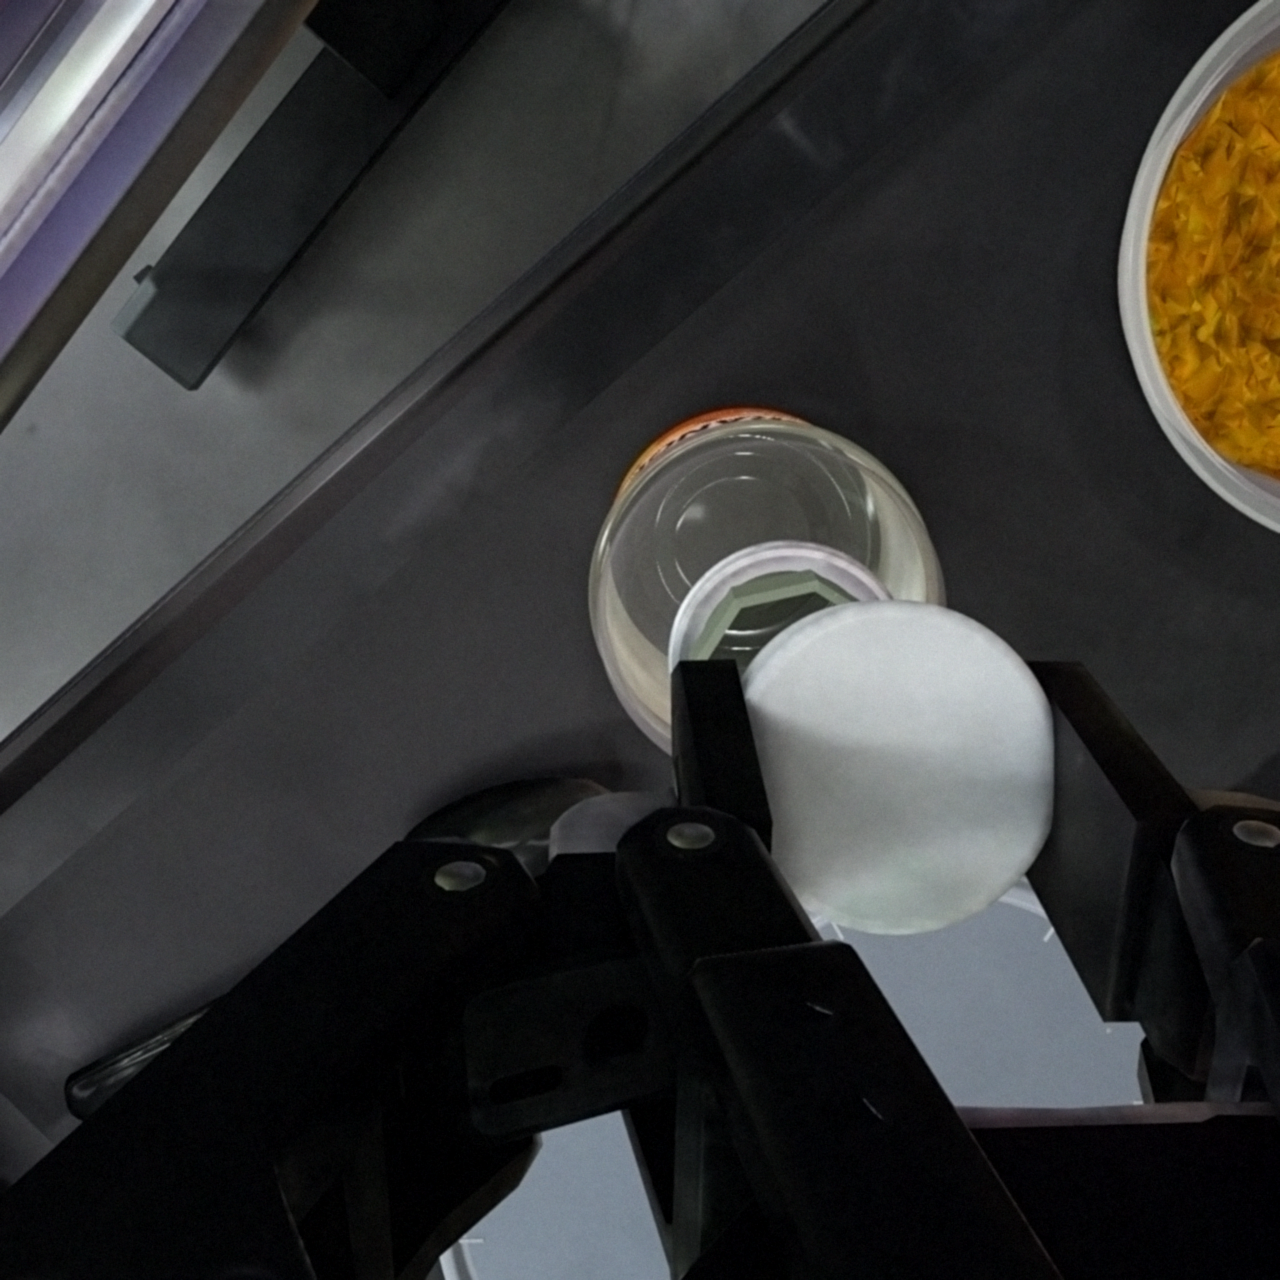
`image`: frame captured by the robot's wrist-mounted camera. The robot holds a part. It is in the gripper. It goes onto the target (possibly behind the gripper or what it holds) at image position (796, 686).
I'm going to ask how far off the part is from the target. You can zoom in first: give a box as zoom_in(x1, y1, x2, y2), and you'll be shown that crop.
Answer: zoom_in(560, 320, 1160, 920)
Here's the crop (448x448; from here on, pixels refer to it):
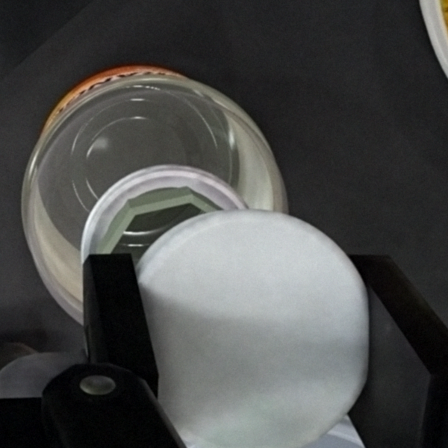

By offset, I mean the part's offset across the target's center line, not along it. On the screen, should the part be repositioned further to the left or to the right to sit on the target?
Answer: It should be repositioned further to the left.

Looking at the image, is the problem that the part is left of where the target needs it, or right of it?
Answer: It's right of it.

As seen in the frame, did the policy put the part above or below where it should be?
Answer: Above

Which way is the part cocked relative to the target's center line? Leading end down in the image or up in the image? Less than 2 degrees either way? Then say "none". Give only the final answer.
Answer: Down

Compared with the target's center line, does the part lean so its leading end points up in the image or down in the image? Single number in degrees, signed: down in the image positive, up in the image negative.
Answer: 12

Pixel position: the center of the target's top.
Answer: [176, 273]

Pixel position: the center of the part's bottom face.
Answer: [235, 326]

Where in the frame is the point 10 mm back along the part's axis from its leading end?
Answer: [247, 330]

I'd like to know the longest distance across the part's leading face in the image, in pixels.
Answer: 234

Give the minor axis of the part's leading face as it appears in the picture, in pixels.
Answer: 230

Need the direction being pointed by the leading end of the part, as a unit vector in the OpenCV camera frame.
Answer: [-0.01, 0.02, 1.00]

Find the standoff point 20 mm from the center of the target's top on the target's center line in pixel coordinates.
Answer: [188, 301]

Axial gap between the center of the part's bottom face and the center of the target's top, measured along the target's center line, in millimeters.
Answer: Hard to tell from nearly end-on: roughly 22 to 43 mm. A look from the side would settle it.

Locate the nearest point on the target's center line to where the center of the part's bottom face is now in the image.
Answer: [199, 330]

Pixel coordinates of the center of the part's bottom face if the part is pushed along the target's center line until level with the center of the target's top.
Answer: [206, 270]

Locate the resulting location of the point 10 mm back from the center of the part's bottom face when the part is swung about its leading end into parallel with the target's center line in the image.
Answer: [245, 346]

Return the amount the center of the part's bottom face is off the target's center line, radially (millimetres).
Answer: 5
